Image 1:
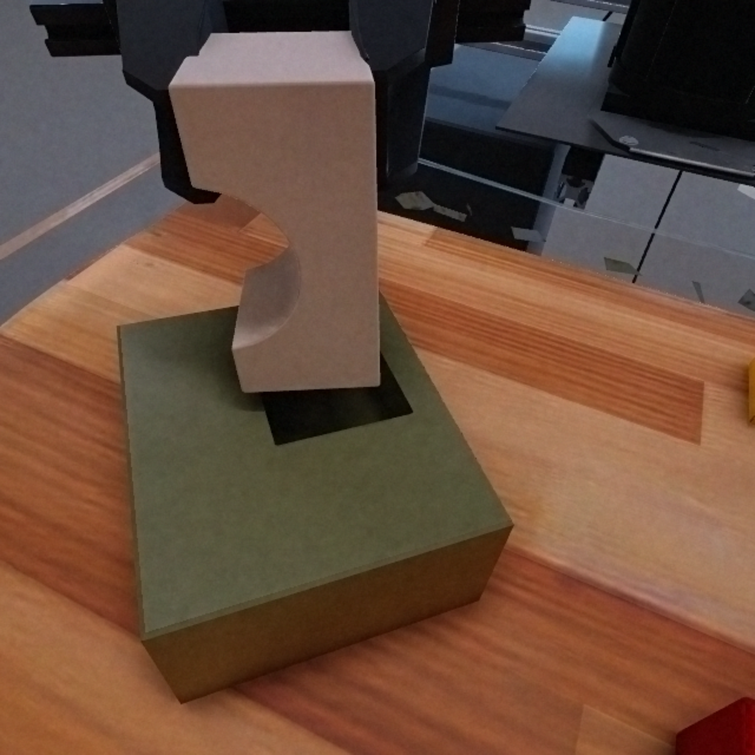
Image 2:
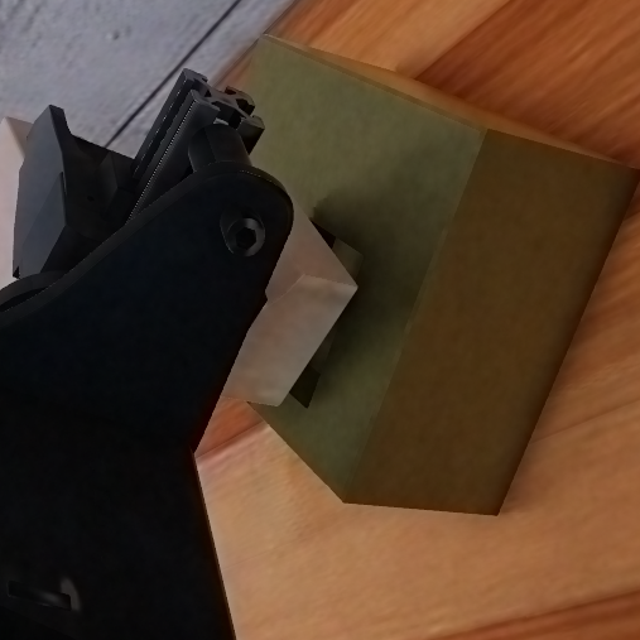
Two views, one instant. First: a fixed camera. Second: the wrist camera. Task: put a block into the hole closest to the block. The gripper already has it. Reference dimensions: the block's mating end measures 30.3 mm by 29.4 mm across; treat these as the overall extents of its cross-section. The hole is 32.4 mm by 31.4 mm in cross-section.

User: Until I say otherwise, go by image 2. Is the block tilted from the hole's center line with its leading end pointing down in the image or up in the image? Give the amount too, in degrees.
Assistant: 1° down
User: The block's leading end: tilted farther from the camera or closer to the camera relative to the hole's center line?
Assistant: Farther
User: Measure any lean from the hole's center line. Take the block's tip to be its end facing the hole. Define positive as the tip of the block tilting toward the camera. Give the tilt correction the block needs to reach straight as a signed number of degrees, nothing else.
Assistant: 4
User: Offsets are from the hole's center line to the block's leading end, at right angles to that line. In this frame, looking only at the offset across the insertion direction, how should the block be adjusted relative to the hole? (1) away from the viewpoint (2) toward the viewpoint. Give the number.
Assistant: 1
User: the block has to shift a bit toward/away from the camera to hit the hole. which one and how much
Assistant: away, 6 mm
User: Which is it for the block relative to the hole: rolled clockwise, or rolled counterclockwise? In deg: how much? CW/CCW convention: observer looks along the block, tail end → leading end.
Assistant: 16° clockwise
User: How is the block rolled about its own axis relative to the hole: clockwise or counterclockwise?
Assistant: Clockwise
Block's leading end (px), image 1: (312, 347)
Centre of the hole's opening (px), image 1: (327, 379)
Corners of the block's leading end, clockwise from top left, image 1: (253, 313), (371, 308), (379, 387), (242, 394)
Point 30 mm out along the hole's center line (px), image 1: (327, 277)
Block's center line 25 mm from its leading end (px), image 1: (303, 255)
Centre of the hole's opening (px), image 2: (294, 302)
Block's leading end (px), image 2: (285, 299)
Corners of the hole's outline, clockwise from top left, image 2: (283, 201), (364, 255), (306, 412), (234, 342)
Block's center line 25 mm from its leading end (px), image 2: (177, 278)
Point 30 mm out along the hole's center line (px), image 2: (162, 280)
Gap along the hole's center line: 6 mm
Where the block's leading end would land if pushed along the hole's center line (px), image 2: (311, 304)
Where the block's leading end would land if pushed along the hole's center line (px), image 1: (312, 365)
